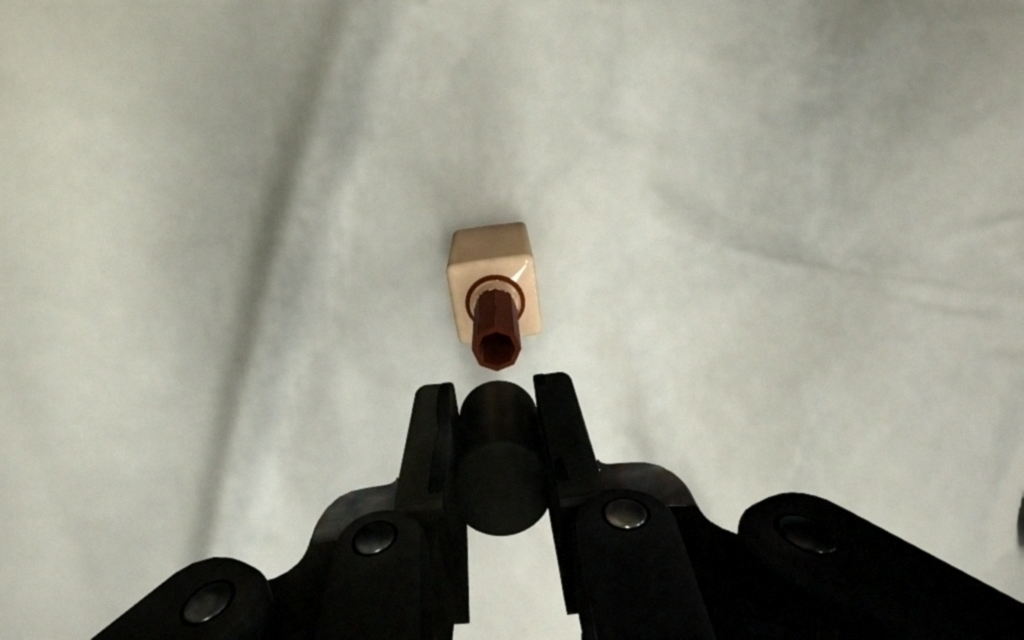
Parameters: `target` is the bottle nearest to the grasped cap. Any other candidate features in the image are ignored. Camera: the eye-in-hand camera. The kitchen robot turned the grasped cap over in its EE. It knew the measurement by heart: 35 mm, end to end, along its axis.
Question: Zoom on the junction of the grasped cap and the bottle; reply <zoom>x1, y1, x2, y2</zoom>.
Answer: <zoom>340, 220, 720, 600</zoom>
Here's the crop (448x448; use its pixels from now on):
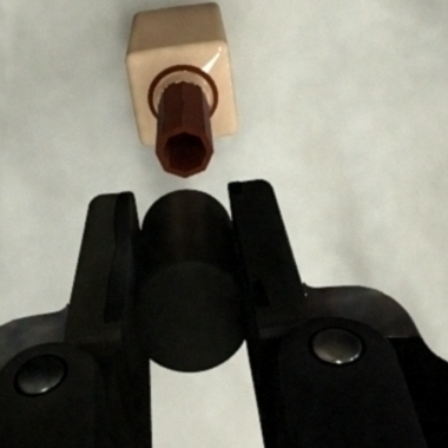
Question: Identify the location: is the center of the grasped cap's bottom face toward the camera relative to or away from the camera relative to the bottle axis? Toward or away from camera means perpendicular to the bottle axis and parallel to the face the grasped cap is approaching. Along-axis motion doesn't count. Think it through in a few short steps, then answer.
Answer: Leading end at (186, 233), bottle at (184, 152)
Gap along the axis ≈ 29.1 mm
Pushed straight on, it lands at (185, 162)
Its miss has a component of 9.8 px away from the camera
Scale that way ≈ 4.11 px/mm
Offset = 9.8 / 4.11 = 2.4 mm
Answer: Away
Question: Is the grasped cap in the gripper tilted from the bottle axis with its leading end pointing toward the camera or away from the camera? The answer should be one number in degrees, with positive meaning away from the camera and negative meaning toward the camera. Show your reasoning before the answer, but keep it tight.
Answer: If it were straight, the grasped cap would be seen about 32° from end-on
It's seen about 19° from end-on
Its tail end leans 32 - 19 = 13° toward the camera, so its leading end points away from the camera
Answer: 13
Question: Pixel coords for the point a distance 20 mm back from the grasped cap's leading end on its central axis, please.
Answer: (188, 275)
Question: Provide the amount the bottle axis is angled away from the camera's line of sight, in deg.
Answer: 26°
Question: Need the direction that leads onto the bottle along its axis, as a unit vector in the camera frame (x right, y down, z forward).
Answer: [-0.03, -0.39, 0.92]
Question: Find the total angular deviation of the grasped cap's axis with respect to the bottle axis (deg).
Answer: 13°
